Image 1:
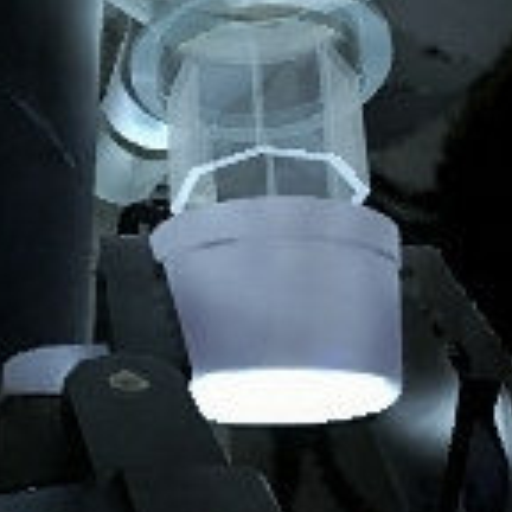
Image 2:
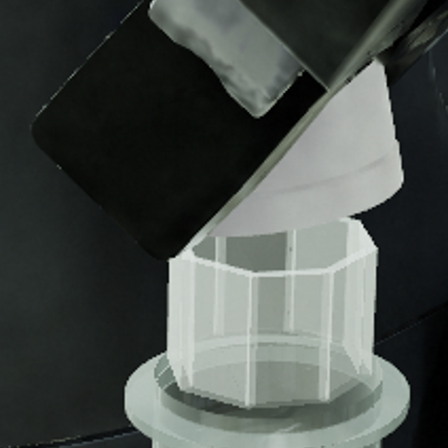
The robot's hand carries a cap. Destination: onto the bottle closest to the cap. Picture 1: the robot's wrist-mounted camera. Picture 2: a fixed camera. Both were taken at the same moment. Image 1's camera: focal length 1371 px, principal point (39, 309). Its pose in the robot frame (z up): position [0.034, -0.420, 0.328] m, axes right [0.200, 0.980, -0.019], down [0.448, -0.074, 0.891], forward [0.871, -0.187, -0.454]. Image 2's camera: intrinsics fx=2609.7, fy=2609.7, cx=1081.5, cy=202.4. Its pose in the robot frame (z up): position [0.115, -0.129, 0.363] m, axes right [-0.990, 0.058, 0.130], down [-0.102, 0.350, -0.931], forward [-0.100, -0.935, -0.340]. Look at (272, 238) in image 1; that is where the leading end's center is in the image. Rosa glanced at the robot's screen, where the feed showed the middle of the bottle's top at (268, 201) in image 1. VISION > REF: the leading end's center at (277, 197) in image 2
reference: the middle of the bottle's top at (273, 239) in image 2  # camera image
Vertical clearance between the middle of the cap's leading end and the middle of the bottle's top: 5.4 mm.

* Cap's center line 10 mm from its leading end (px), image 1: (274, 319)
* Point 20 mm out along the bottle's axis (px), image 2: (277, 79)
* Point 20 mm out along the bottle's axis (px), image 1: (278, 350)
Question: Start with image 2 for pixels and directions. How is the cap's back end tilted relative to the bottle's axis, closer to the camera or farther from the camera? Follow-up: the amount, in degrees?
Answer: 5° farther
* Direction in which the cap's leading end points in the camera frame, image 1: [0.02, -0.96, 0.27]
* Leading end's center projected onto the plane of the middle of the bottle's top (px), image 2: (276, 239)
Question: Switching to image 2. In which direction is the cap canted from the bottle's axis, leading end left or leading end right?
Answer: Right
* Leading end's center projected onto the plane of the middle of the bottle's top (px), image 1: (270, 199)
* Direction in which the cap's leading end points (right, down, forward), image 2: [0.06, 0.95, 0.31]
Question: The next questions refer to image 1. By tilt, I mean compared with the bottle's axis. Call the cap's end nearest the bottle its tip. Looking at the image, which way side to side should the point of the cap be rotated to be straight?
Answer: Left
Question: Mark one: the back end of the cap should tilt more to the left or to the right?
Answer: right
